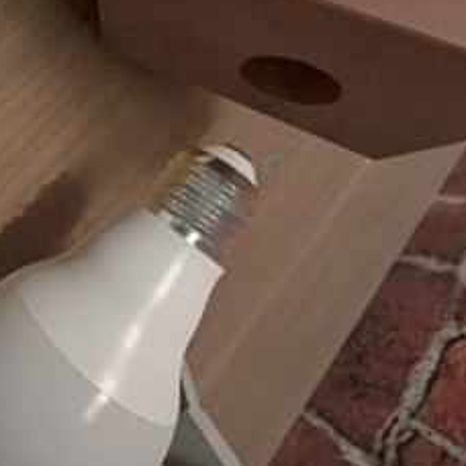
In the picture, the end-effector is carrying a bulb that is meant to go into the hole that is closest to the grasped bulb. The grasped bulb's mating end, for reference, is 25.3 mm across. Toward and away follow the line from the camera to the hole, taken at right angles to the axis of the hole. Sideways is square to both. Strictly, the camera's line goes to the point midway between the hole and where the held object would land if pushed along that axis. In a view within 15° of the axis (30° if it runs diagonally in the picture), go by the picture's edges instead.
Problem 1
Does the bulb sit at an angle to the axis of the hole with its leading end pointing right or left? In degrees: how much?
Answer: Right, 11°
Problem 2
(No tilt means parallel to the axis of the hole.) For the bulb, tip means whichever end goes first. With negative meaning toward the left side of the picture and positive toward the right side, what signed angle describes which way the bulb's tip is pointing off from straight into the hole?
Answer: +11°
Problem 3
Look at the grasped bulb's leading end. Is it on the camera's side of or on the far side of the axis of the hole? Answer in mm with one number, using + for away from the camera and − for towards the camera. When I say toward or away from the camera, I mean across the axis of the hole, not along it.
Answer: -4
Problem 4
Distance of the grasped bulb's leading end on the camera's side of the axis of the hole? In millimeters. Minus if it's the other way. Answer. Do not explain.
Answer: 4
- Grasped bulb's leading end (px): (238, 150)
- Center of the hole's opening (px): (287, 81)
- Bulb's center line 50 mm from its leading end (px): (123, 297)
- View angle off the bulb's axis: 75°
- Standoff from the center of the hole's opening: 24 mm
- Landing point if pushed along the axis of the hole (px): (276, 71)
